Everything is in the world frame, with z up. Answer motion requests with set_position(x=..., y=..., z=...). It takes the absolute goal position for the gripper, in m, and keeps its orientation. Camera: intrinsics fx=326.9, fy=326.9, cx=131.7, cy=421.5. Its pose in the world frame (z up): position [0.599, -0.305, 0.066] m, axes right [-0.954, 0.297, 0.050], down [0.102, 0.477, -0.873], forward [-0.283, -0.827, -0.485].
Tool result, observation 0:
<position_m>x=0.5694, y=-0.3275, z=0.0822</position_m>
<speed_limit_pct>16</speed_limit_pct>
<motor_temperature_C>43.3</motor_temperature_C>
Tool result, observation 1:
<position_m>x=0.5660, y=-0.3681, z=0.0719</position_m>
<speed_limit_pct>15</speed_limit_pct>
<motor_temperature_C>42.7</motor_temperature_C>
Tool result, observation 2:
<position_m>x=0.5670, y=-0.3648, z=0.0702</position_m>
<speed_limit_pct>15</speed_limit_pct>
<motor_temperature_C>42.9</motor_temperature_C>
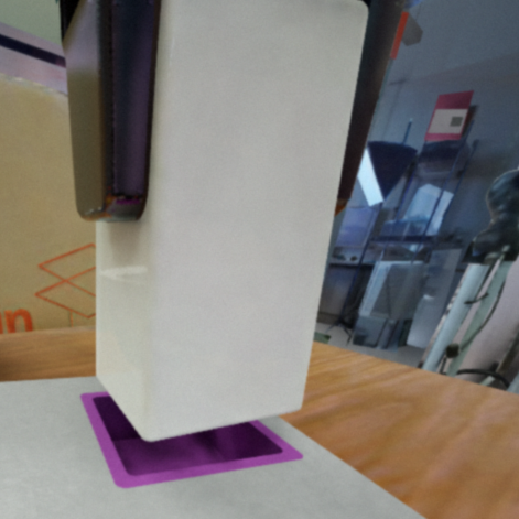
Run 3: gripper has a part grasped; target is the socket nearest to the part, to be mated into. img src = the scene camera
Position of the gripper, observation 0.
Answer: x=0.5694, y=-0.3275, z=0.0822
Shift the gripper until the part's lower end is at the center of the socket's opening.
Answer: set_position(x=0.5673, y=-0.3670, z=0.0613)
